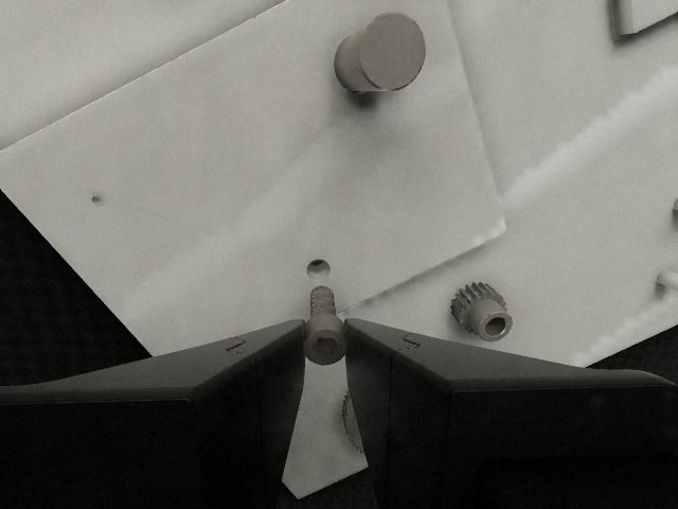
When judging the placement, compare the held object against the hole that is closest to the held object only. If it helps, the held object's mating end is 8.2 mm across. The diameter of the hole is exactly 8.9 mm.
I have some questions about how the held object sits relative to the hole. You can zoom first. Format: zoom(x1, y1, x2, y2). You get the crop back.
zoom(220, 220, 370, 370)
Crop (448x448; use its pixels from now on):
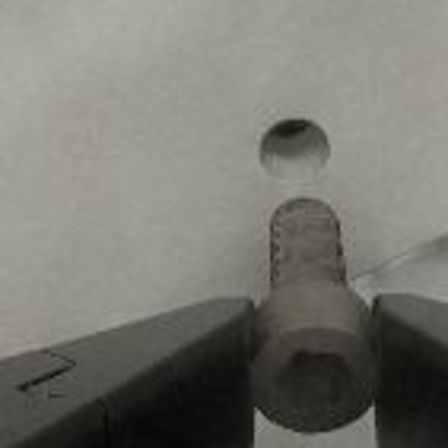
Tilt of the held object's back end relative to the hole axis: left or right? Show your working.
Leading end at (304, 227)
20 mm back along its center line: (311, 328)
If it were straight, that would be at (326, 325)
The difference has a component of 15.3 px left
At about 9.99 px/mm, that's 15.3 / 9.99 = 1.5 mm
Its back end leans asin(1.5 / 20) = 4° that way, so its leading end points right
Answer: left
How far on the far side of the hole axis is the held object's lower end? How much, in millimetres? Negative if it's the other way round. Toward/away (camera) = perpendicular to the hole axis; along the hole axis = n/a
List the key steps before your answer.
Leading end at (304, 227), hole at (294, 151)
Gap along the axis ≈ 16.6 mm
Pushed straight in, it lands at (290, 163)
Its miss has a component of 11.2 px away from the camera
Scale that way ≈ 6.82 px/mm
Offset = 11.2 / 6.82 = 1.6 mm
Answer: +1.6
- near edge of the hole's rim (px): (287, 120)
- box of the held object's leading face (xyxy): [269, 196, 339, 256]
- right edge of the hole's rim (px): (328, 143)
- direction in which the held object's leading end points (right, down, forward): [-0.08, -0.41, 0.91]
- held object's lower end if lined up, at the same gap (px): (309, 213)
